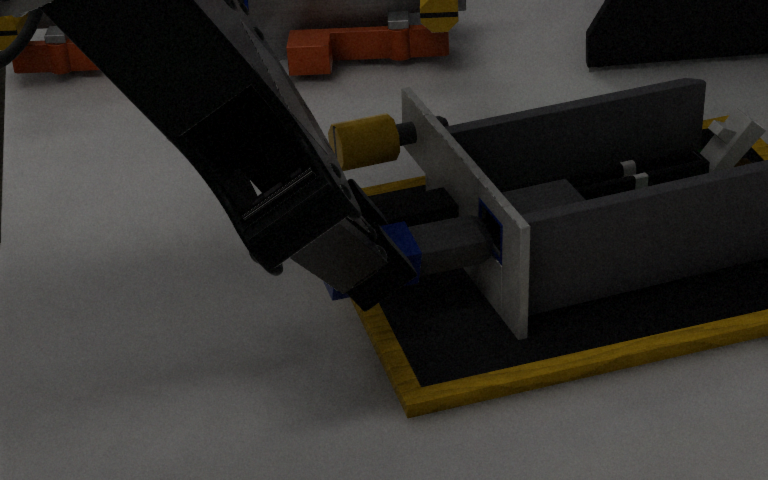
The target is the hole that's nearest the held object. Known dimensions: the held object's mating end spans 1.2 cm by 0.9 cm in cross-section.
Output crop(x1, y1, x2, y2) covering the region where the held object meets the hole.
crop(370, 160, 520, 310)
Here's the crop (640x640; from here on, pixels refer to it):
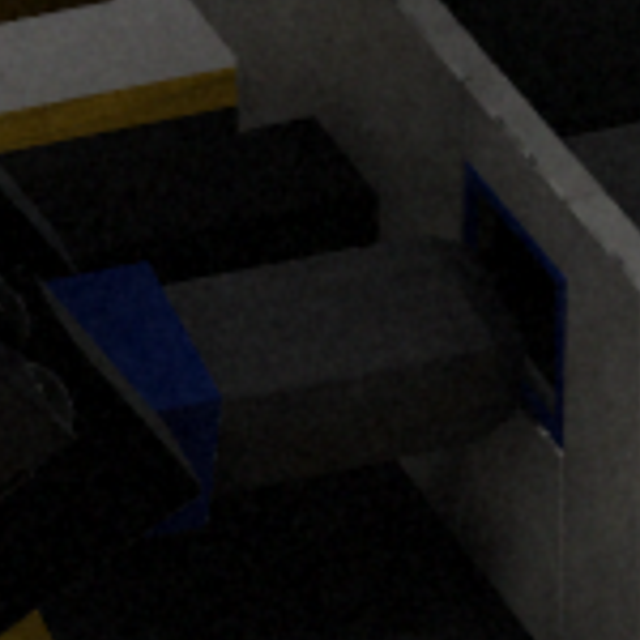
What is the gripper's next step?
Roll the held object 11.9 degrees anticlockwise, as seen from its back end. Move the held object 1.4 mm toward the top of the picture and 1.1 mm toward the viewer. Then guide it straight in.
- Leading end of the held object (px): (494, 329)
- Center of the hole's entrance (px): (511, 304)
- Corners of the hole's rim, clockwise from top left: (472, 190), (553, 286), (551, 419), (471, 320)
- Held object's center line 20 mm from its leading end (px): (220, 384)
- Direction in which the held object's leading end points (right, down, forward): [0.93, -0.18, 0.31]
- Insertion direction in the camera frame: [0.94, -0.21, 0.28]
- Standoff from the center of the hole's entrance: 1.2 mm
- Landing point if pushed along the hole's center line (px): (510, 326)
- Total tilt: 1.9 degrees
